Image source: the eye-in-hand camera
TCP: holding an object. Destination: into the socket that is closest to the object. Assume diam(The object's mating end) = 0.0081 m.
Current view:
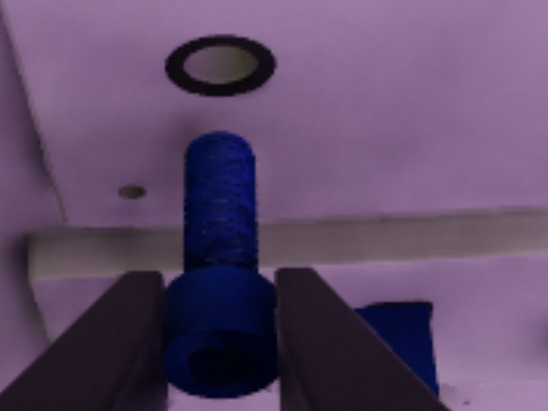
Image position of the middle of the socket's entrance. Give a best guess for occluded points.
(220, 67)
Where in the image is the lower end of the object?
(220, 155)
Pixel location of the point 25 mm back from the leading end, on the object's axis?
(221, 338)
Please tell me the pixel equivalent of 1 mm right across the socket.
8.5
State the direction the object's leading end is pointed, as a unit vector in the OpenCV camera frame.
[0.00, -0.66, 0.75]
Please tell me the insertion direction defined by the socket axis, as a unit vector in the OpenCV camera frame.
[-0.03, -0.80, 0.60]
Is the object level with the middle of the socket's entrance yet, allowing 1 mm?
no
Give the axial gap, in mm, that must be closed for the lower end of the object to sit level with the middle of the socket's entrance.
9.9 mm
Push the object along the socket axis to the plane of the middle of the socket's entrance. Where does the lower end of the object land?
(217, 83)
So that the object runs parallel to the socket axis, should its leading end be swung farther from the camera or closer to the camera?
closer
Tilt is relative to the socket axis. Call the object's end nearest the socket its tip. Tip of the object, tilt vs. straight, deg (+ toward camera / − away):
-11.7°
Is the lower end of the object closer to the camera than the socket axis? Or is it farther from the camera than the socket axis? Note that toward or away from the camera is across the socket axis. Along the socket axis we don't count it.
farther
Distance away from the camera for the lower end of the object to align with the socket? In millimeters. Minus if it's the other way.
-3.5
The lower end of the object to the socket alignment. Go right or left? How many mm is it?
right, 0.5 mm
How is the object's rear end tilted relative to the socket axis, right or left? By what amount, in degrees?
left, 1.4 degrees
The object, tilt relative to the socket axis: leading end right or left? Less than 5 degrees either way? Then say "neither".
neither
